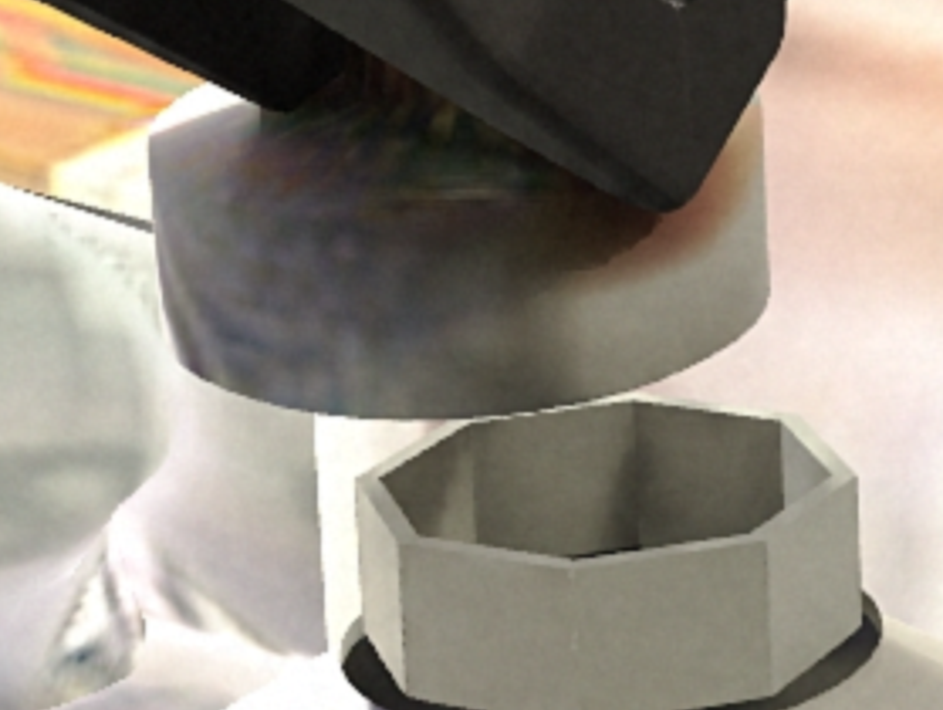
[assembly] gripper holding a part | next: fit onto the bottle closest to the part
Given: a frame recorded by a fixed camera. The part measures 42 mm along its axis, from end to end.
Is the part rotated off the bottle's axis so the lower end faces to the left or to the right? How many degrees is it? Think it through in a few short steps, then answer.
Lower end at (468, 316)
10 mm back along its center line: (458, 162)
If it were straight, that would be at (460, 160)
The difference has a component of 1.9 px to the left
At about 16.53 px/mm, that's 1.9 / 16.53 = 0.1 mm
Its back end leans asin(0.1 / 10) = 1° that way, so its lower end points to the right
Answer: Right, 1°
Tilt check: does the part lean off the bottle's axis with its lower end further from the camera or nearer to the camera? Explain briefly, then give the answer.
If it were straight, the part would be seen about 71° from end-on
It's seen about 70° from end-on
Its back end leans 71 - 70 = 1° nearer to the camera, so its lower end points further from the camera
Answer: Further
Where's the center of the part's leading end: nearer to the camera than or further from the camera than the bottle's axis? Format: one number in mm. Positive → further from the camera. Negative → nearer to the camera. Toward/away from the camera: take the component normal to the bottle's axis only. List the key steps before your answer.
Lower end at (468, 316), bottle at (604, 475)
Gap along the axis ≈ 12.3 mm
Pushed straight on, it lands at (477, 504)
Its miss has a component of 22.2 px nearer to the camera
Scale that way ≈ 5.67 px/mm
Offset = 22.2 / 5.67 = 3.9 mm
Answer: -3.9
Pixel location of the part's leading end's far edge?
(467, 217)
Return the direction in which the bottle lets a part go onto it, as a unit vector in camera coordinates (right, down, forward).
[0.02, 0.97, 0.24]
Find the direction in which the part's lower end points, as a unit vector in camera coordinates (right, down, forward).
[0.03, 0.96, 0.27]
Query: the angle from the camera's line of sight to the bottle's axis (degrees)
70°
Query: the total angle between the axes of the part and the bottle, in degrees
2°
